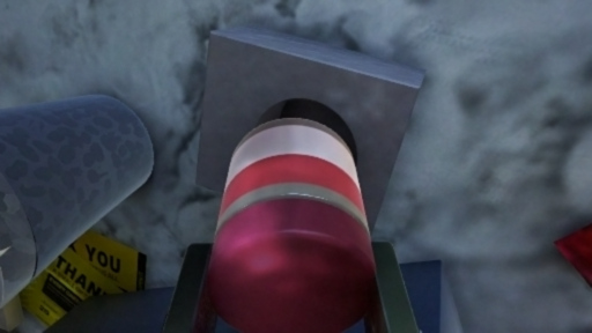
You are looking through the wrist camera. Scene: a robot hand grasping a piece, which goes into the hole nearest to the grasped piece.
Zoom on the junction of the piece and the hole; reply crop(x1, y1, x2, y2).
crop(100, 3, 430, 333)
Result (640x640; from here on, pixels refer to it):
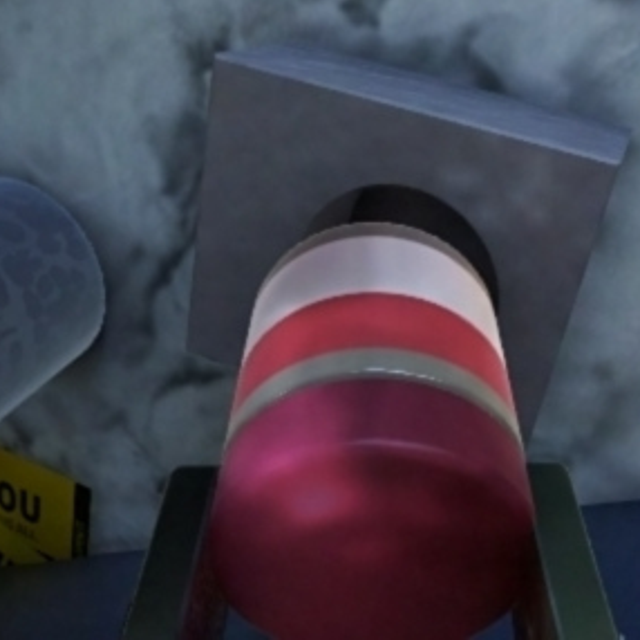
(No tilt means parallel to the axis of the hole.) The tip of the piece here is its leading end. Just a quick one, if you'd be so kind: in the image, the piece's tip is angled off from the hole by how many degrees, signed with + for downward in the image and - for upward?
-13°
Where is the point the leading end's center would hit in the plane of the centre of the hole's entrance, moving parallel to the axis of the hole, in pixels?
x=410, y=281
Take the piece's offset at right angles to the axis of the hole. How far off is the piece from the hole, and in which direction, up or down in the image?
2.8 mm up
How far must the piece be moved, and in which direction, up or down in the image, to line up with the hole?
2.8 mm down
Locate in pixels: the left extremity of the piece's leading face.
x=257, y=330
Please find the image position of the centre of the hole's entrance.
x=392, y=291
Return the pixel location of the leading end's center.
x=373, y=322
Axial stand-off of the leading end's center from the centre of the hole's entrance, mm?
23.6 mm
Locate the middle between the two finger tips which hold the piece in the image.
x=373, y=502
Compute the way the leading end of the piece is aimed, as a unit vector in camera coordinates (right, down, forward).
[-0.01, -0.58, 0.82]
